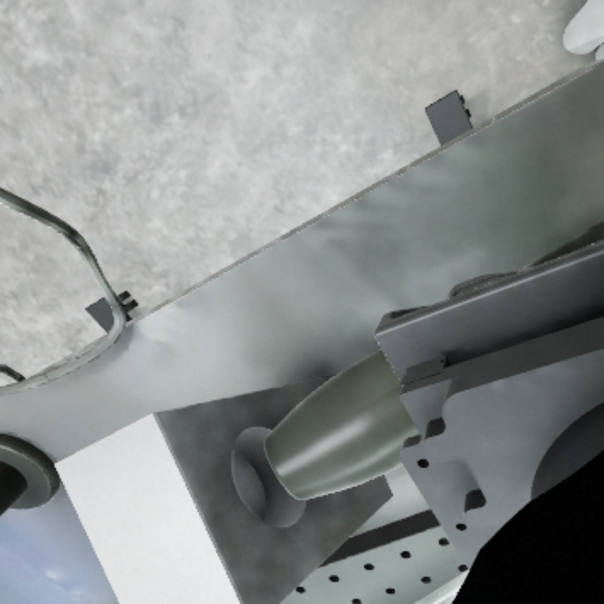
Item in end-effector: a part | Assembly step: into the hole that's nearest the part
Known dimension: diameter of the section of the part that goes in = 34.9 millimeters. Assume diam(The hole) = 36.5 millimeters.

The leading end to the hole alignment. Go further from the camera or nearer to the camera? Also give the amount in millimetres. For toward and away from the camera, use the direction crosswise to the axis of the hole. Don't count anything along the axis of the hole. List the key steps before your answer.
Leading end at (282, 470), hole at (272, 475)
Gap along the axis ≈ 4.8 mm
Pushed straight in, it lands at (271, 475)
Its miss has a component of 0.5 px nearer to the camera
Scale that way ≈ 1.89 px/mm
Offset = 0.5 / 1.89 = 0.3 mm
Answer: further, 0.3 mm
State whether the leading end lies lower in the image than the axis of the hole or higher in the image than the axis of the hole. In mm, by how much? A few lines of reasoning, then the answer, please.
Leading end at (282, 470), hole at (272, 475)
Gap along the axis ≈ 4.8 mm
Pushed straight in, it lands at (271, 475)
Its miss has a component of 1.2 px toward the top of the picture
Scale that way ≈ 2.9 px/mm
Offset = 1.2 / 2.9 = 0.4 mm
Answer: higher, 0.4 mm
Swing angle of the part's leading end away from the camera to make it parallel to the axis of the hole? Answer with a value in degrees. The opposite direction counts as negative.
+23
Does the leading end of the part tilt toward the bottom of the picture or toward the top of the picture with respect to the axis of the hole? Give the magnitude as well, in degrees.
down, 7 degrees
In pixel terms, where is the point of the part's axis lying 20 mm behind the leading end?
(333, 440)
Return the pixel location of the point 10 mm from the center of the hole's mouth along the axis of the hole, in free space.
(295, 466)
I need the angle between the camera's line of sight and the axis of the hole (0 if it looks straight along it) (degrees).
52 degrees
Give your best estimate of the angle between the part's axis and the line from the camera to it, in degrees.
76 degrees
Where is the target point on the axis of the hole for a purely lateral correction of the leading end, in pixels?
(283, 471)
